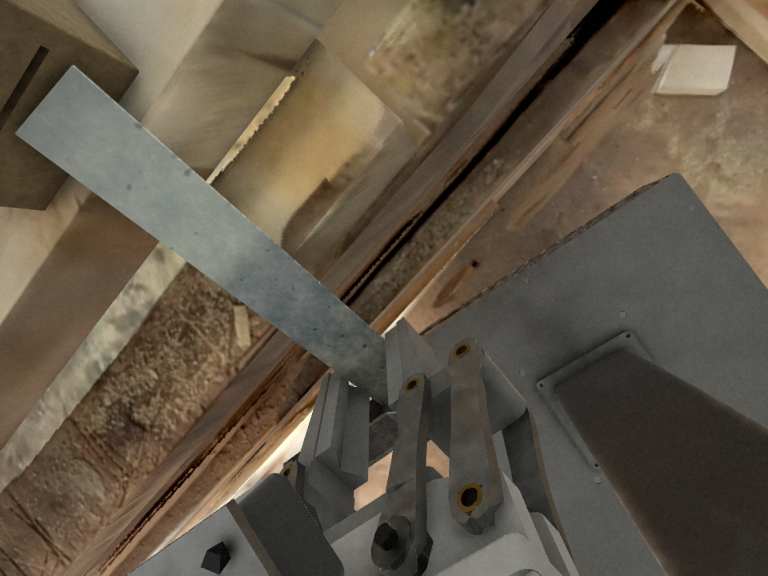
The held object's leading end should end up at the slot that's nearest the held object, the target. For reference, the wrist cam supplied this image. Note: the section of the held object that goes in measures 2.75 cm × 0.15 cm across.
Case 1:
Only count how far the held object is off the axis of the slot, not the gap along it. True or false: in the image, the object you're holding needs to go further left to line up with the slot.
True
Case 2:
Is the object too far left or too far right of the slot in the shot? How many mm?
Right, 3 mm
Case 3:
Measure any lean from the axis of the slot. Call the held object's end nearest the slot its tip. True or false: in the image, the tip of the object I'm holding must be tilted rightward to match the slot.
True
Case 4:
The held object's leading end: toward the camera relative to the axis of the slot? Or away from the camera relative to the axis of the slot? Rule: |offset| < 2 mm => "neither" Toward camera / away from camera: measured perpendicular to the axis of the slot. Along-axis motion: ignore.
away
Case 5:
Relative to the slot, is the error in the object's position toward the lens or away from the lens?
Away from the lens
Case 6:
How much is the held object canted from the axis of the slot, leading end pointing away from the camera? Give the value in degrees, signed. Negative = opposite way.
-34
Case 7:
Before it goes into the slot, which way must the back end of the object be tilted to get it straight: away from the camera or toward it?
The back end must be tilted 34° toward the camera.
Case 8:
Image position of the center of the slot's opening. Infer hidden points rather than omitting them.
(19, 89)
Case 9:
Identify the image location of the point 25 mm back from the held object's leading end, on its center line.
(126, 166)
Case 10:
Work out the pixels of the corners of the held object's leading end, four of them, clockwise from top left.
(71, 65), (74, 65), (17, 132), (14, 133)
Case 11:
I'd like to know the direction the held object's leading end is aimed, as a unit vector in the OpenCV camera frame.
[-0.62, -0.61, -0.50]
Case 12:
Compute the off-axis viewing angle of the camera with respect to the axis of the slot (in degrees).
41
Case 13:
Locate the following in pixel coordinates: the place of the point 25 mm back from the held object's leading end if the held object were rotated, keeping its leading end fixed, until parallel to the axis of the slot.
(97, 160)
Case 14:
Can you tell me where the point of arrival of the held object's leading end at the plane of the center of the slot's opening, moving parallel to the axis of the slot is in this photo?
(37, 92)
